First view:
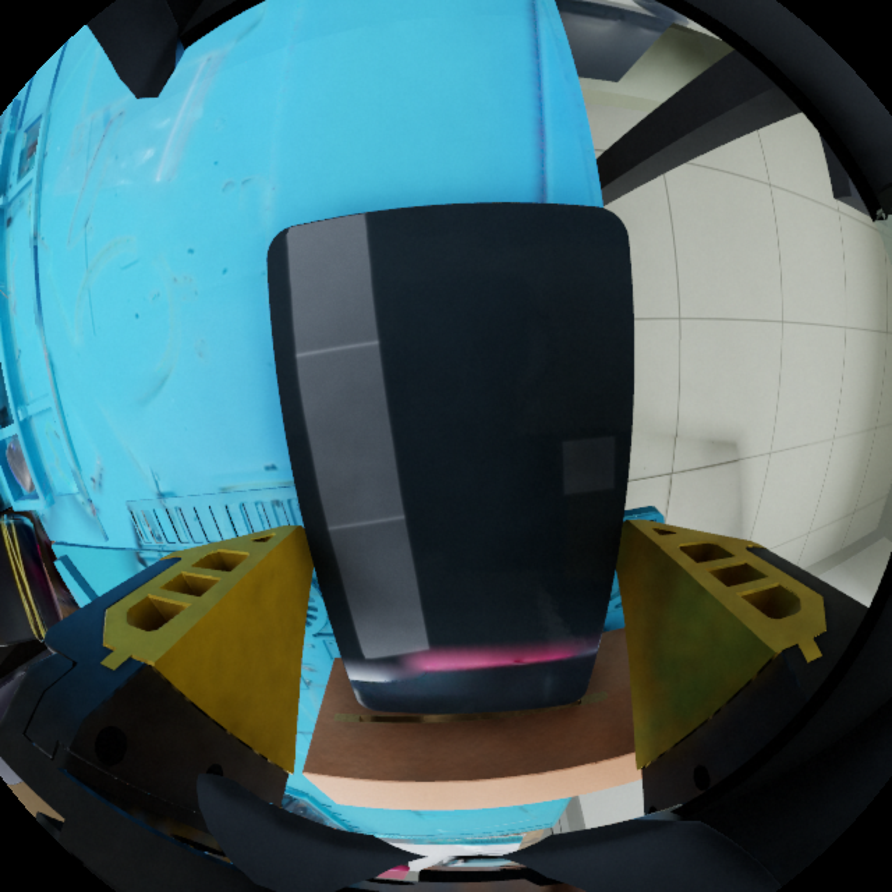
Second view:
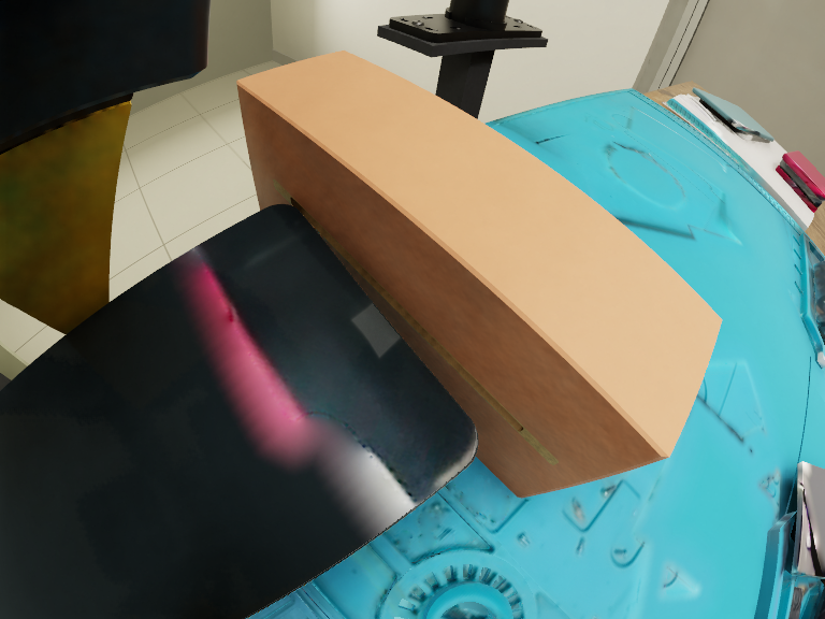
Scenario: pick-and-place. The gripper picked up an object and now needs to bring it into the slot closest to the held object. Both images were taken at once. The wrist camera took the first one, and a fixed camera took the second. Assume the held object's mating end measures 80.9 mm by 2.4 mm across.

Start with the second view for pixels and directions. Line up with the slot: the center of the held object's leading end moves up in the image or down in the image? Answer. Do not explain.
down

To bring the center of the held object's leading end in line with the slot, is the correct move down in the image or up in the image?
down

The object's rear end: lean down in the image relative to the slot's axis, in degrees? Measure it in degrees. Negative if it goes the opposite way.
-2

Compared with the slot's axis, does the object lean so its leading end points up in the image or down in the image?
down

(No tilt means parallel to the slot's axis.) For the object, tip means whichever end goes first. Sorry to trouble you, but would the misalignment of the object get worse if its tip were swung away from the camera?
No

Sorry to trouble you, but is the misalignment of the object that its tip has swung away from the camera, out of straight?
No

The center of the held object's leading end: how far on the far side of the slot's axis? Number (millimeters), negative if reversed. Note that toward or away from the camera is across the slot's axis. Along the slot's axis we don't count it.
+1

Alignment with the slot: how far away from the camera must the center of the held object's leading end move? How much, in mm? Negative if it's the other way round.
-1
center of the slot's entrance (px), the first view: (468, 716)
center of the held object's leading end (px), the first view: (471, 711)
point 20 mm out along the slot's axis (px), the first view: (462, 689)
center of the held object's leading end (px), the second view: (372, 299)
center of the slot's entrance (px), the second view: (387, 296)
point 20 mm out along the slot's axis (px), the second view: (313, 347)
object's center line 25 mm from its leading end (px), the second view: (275, 360)
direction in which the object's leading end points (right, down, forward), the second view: [0.78, -0.51, 0.36]
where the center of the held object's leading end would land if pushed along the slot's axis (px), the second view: (382, 293)
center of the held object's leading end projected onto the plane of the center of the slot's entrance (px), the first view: (472, 715)

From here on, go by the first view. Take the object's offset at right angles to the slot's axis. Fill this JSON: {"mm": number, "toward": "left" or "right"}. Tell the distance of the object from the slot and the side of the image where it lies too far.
{"mm": 2, "toward": "right"}

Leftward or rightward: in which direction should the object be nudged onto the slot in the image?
Leftward
